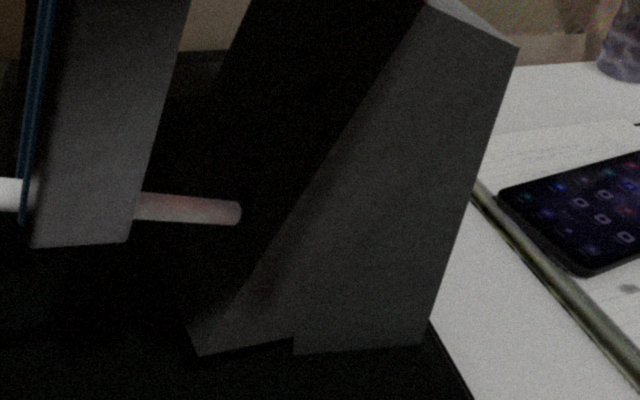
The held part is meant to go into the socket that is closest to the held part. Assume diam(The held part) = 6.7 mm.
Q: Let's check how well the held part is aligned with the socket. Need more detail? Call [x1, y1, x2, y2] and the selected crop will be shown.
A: [100, 130, 270, 300]
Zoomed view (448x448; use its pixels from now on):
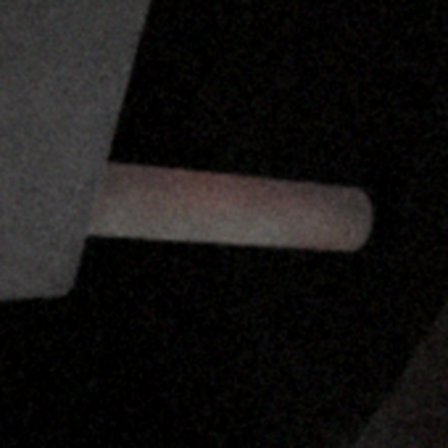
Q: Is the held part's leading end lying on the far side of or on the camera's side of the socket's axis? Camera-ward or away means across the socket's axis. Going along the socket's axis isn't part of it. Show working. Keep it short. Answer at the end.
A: Leading end at [356, 219], socket at [382, 204]
Gap along the axis ≈ 2.3 mm
Pushed straight in, it lands at [373, 219]
Its miss has a component of 8.0 px away from the camera
Scale that way ≈ 5.36 px/mm
Offset = 8.0 / 5.36 = 1.5 mm
Final answer: far side
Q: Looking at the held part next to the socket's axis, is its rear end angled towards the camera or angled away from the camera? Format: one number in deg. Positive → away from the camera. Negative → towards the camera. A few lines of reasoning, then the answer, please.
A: Leading end at [356, 219]
20 mm back along its center line: [188, 205]
If it were straight, that would be at [182, 219]
The difference has a component of 5.2 px towards the camera
At about 4.91 px/mm, that's 5.2 / 4.91 = 1.1 mm
Its rear end leans asin(1.1 / 20) = 3° that way, so its leading end points away from the camera
Final answer: -3
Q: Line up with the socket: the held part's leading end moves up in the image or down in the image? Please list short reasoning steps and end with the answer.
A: Leading end at [356, 219], socket at [382, 204]
Gap along the axis ≈ 2.3 mm
Pushed straight in, it lands at [373, 219]
Its miss has a component of 15.0 px down in the image
Scale that way ≈ 9.3 px/mm
Offset = 15.0 / 9.3 = 1.6 mm
Final answer: up
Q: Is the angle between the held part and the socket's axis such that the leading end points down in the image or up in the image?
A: down
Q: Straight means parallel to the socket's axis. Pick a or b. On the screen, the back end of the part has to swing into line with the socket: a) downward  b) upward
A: a
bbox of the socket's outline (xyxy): [359, 165, 405, 243]
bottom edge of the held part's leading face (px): [354, 251]
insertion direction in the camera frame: [0.73, 0.02, 0.68]
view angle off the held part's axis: 53 degrees
